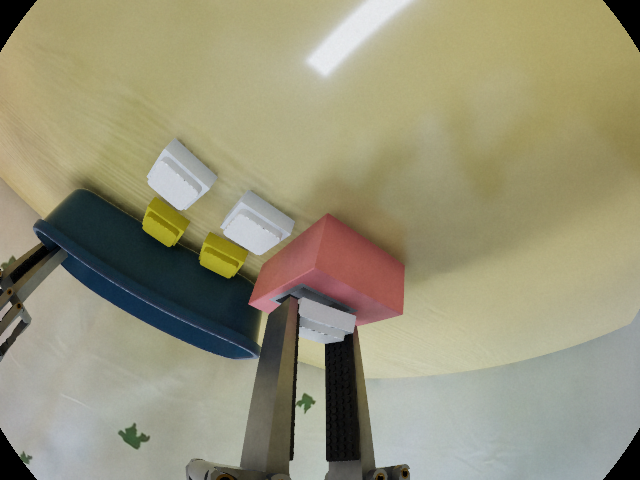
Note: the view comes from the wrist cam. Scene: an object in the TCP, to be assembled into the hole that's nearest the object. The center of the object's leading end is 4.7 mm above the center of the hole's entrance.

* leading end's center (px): (318, 312)
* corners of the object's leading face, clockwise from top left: (284, 308), (302, 296), (356, 315), (330, 324)
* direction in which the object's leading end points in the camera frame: [0.22, -0.82, 0.53]
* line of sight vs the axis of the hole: 68.3°
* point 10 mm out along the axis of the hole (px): (307, 321)
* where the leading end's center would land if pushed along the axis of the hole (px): (319, 304)
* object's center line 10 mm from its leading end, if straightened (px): (314, 329)
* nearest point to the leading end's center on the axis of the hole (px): (309, 313)
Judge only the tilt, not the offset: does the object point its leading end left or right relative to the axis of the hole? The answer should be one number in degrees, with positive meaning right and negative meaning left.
0.9
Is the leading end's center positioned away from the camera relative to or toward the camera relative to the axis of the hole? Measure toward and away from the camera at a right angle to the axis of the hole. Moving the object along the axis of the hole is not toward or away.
toward
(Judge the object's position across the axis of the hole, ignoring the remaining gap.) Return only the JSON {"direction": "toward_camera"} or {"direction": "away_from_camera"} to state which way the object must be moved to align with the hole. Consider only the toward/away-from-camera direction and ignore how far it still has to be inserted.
{"direction": "away_from_camera"}
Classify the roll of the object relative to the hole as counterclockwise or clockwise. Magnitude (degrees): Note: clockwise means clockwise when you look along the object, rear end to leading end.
10.4° counterclockwise
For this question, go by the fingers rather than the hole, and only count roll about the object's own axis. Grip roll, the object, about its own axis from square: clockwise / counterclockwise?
counterclockwise
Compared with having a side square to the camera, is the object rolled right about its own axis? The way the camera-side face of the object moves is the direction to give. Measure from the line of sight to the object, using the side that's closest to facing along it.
yes
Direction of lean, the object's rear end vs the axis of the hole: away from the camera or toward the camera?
away
